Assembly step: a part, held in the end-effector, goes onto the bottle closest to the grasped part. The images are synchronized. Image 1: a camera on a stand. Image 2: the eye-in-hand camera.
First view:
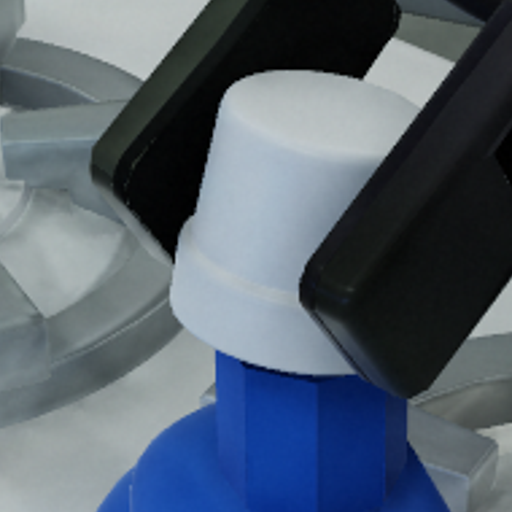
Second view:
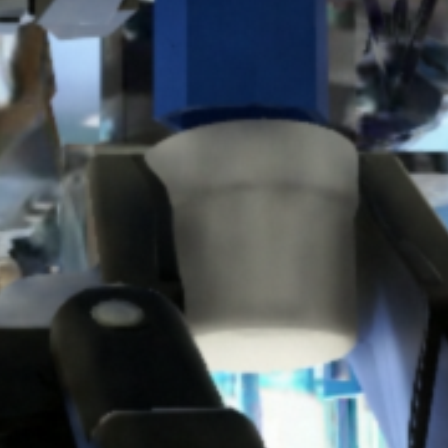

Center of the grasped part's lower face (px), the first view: (293, 316)
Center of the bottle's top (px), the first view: (312, 324)
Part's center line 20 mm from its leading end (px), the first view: (326, 136)
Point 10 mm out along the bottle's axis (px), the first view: (312, 244)
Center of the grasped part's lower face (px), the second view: (247, 161)
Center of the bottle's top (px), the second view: (241, 120)
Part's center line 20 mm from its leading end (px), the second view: (258, 326)
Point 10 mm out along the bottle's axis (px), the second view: (241, 206)
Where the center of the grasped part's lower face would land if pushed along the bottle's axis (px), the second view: (247, 128)
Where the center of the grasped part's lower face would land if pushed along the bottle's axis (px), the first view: (293, 348)
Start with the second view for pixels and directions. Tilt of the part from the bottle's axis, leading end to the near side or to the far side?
Far side
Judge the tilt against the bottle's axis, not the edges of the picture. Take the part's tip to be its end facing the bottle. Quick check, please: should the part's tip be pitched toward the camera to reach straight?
Yes
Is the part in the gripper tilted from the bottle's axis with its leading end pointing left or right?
Left
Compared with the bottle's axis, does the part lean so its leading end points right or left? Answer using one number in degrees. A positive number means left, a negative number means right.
3
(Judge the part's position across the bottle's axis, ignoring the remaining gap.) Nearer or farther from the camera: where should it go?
nearer
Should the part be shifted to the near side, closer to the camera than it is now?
Yes
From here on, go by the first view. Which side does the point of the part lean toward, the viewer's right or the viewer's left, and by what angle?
The viewer's left, 10°
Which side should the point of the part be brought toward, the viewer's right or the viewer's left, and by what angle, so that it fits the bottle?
The viewer's right, 10°
